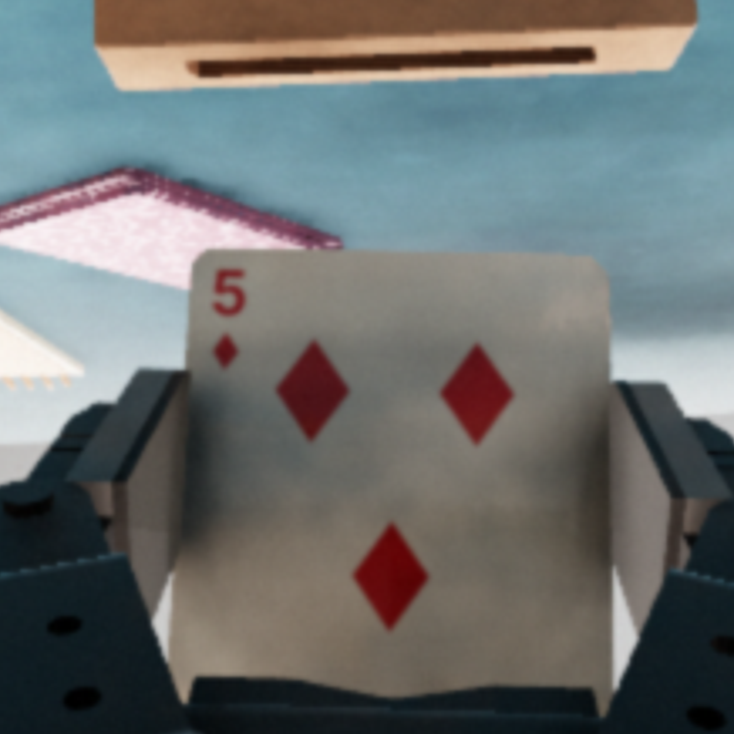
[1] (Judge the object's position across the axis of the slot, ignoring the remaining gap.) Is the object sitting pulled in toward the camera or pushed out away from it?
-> Pushed out away from the camera, 2.1 mm.

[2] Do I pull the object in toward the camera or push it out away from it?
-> Pull it in toward the camera, 2.1 mm.

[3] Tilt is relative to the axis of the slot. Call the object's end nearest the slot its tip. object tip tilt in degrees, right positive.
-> 3.9

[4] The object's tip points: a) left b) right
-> b

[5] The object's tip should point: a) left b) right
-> a
